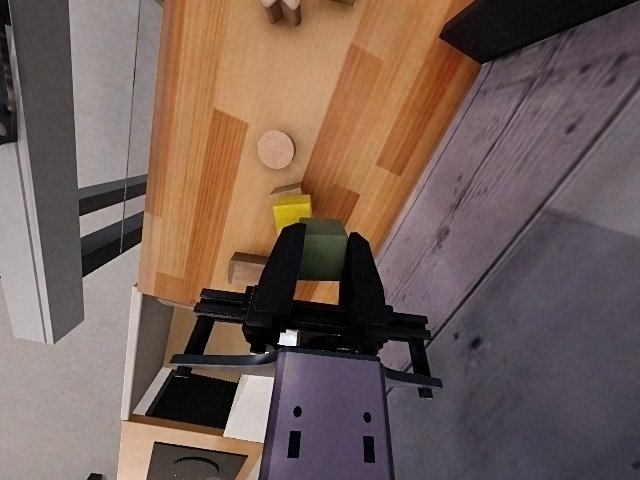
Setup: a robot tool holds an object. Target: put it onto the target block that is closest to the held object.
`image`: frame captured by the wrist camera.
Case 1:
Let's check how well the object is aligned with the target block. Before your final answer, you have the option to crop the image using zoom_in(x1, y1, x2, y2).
zoom_in(240, 140, 400, 300)
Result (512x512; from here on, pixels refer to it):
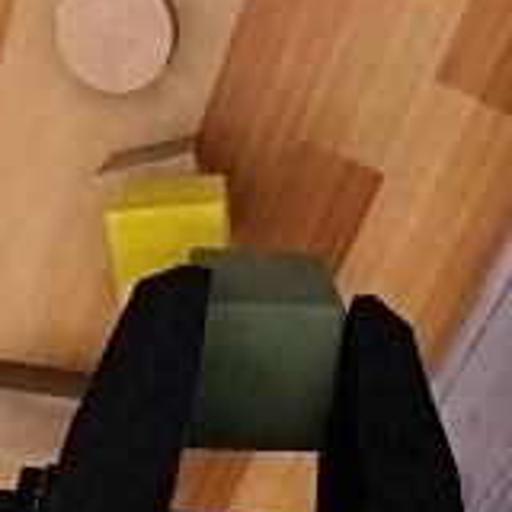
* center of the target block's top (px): [172, 264]
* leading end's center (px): [253, 315]
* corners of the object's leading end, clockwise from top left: [188, 244], [326, 251], [312, 379], [185, 374]
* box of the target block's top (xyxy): [103, 202, 235, 322]
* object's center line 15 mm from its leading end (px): [255, 349]
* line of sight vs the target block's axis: 21°
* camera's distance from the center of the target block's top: 17.0 cm
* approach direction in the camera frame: [-0.04, -0.42, 0.91]
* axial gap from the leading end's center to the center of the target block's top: 30.7 mm
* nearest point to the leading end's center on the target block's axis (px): [160, 318]
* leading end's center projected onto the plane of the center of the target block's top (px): [249, 261]
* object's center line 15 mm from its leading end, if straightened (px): [256, 349]
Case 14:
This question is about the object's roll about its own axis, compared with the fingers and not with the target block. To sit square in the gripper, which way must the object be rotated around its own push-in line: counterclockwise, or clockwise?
It must be rotated clockwise, by 7 degrees.
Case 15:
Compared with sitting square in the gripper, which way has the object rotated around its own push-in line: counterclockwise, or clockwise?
It has rotated counterclockwise, by 7 degrees.
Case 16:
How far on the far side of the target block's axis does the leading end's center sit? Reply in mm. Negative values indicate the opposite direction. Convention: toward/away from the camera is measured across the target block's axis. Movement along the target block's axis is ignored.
-2.0
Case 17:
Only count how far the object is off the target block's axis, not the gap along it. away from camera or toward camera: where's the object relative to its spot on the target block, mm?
toward camera, 2.0 mm
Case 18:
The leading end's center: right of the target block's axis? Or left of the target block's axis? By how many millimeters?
18.4 mm right
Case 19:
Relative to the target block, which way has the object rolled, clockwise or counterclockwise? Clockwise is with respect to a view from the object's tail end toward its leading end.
clockwise
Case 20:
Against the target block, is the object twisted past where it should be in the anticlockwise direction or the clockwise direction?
clockwise
